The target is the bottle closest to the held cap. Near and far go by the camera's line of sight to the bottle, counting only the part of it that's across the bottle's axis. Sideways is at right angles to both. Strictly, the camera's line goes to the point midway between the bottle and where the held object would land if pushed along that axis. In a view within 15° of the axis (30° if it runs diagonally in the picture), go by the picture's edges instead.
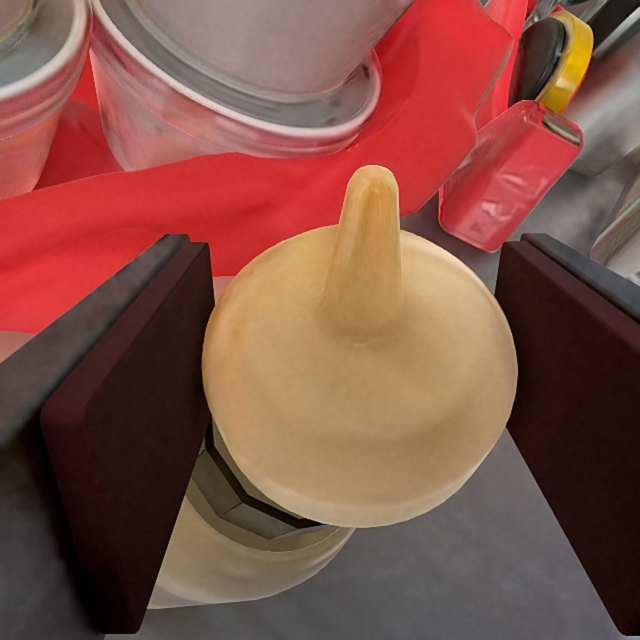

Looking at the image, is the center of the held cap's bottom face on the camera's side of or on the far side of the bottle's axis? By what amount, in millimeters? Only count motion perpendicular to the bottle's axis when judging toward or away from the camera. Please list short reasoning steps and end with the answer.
Leading end at (353,385), bottle at (307,413)
Gap along the axis ≈ 11.2 mm
Pushed straight on, it lands at (323,408)
Its miss has a component of 15.3 px away from the camera
Scale that way ≈ 5.01 px/mm
Offset = 15.3 / 5.01 = 3.1 mm
So: far side, 3.1 mm
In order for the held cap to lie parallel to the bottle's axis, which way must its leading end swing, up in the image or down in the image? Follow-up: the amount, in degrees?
up, 19°
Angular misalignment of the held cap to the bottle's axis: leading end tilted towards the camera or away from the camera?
away
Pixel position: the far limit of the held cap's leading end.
(436,304)
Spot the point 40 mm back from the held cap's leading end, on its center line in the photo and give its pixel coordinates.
(372,185)
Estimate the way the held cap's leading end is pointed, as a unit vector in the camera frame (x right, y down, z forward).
[0.01, 0.55, 0.83]
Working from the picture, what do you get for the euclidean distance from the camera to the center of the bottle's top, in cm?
8.6 cm
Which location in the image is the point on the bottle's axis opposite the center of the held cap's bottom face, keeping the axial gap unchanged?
(336,389)
